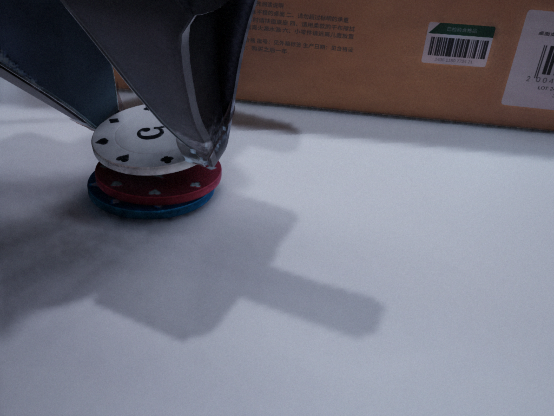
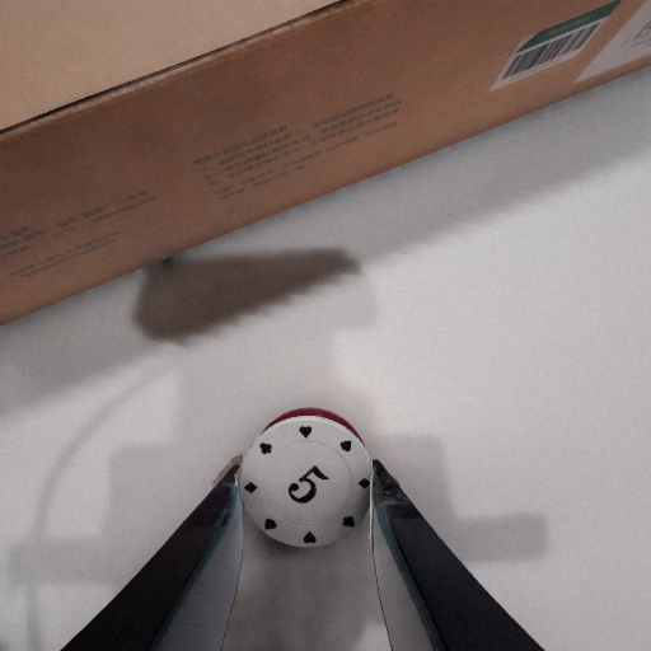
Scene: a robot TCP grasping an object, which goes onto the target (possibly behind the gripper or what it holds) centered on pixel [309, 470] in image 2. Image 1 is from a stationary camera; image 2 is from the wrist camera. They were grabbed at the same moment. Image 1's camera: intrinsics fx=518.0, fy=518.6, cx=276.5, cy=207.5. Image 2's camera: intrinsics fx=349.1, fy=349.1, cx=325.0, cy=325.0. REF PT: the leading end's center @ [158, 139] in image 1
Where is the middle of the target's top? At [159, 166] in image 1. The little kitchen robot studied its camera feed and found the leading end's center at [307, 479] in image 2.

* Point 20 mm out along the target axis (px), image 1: [156, 105]
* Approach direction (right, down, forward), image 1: [-0.07, 0.86, 0.51]
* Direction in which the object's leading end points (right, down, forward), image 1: [0.00, 0.78, 0.62]
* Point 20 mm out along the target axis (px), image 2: [306, 496]
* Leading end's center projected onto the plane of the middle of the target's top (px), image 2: [308, 468]
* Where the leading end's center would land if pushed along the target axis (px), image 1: [160, 165]
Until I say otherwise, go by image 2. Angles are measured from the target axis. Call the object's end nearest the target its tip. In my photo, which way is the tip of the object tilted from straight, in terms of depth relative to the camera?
Toward the camera
